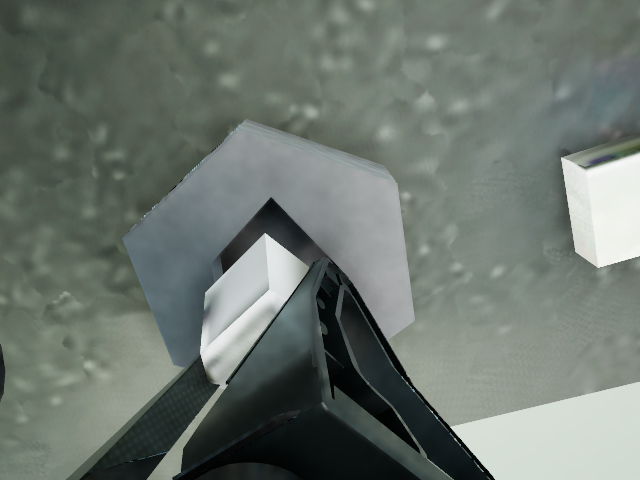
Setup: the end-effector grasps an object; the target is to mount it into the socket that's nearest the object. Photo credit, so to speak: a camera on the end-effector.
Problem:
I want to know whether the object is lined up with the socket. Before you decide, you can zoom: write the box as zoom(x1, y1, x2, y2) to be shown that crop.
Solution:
zoom(60, 100, 380, 420)
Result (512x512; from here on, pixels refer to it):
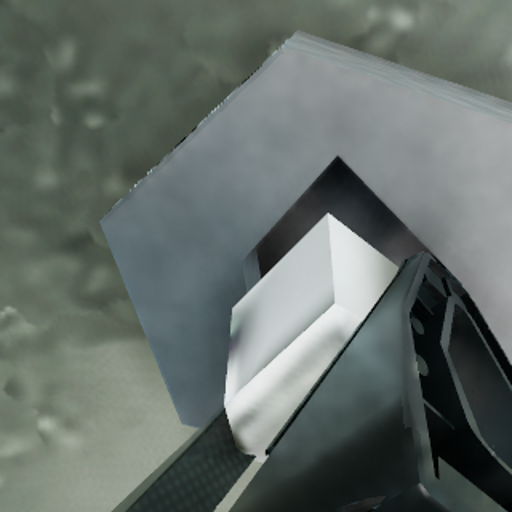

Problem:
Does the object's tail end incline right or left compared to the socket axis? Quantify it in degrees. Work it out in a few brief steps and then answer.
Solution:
Leading end at (340, 325)
10 mm back along its center line: (344, 368)
If it were straight, that would be at (336, 356)
The difference has a component of 8.7 px right
At about 5.97 px/mm, that's 8.7 / 5.97 = 1.5 mm
Its tail end leans asin(1.5 / 10) = 9° that way, so its leading end points left
=> right, 9°

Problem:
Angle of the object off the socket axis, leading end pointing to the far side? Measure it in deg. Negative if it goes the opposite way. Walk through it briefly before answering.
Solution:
Leading end at (340, 325)
10 mm back along its center line: (344, 368)
If it were straight, that would be at (336, 356)
The difference has a component of 13.0 px to the far side
At about 5.04 px/mm, that's 13.0 / 5.04 = 2.6 mm
Its tail end leans asin(2.6 / 10) = 15° that way, so its leading end points to the near side
=> -15

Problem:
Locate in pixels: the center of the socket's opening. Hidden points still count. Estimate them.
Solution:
(346, 291)

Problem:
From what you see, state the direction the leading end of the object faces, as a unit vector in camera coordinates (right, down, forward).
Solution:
[-0.15, -0.62, 0.77]

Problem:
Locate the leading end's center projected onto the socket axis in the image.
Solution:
(342, 325)

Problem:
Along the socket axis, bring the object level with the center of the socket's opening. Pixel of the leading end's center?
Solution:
(344, 291)
